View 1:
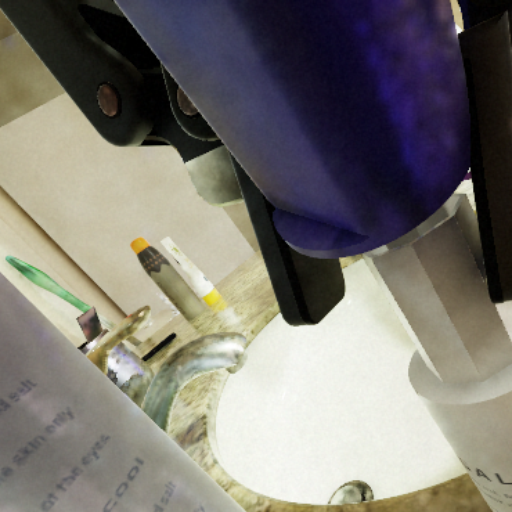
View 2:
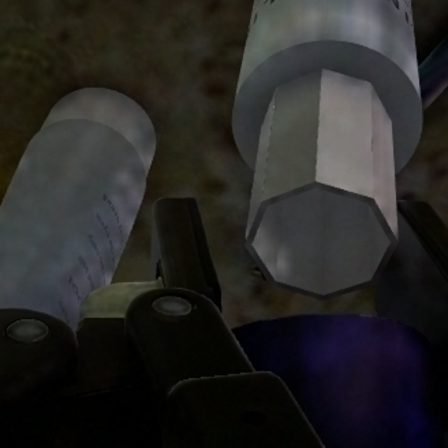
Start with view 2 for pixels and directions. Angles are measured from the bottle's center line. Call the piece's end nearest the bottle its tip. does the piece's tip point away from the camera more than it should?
no
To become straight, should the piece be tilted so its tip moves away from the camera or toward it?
It should be tilted so its tip moves away from the camera.
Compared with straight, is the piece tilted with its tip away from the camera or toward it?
It's tilted with its tip toward the camera.
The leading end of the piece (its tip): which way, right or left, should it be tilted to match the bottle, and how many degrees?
Right, 8°
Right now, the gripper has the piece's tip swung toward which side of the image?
Left
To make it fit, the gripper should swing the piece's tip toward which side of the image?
Right
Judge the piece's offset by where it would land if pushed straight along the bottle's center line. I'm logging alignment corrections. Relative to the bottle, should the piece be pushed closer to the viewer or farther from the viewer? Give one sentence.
It should be pushed closer to the viewer.
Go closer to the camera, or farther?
Closer.
